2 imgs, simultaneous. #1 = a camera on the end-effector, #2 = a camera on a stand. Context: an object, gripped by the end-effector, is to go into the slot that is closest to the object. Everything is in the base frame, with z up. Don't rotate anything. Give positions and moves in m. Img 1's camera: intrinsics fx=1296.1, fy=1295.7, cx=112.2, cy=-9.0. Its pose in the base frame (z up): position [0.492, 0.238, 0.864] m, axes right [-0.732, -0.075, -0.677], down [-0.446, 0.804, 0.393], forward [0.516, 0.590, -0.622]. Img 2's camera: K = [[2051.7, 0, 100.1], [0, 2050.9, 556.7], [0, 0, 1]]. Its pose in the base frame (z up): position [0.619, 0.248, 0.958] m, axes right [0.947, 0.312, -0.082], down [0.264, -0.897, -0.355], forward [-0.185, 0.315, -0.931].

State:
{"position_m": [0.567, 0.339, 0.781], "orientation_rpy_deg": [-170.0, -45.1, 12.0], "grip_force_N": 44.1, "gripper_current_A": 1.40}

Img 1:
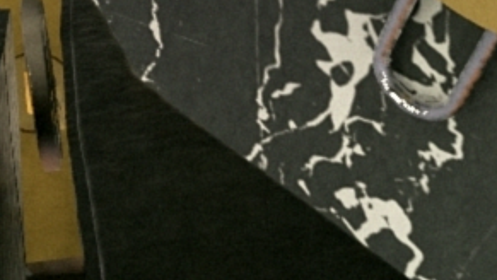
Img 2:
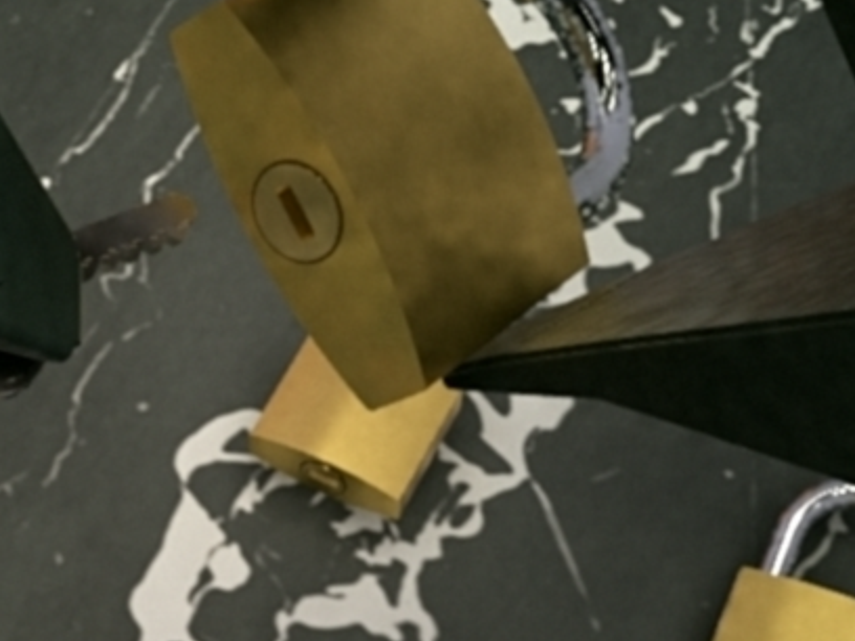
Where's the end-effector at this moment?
[0.567, 0.339, 0.781]

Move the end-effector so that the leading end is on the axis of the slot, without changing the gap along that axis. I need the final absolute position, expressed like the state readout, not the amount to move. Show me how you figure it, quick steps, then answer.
Now at [0.567, 0.339, 0.781]
Move by [0.006, -0.003, -0.001]
x: 0.567 + 0.006 = 0.573
y: 0.339 - 0.003 = 0.336
z: 0.781 - 0.001 = 0.780
So: [0.573, 0.336, 0.780]
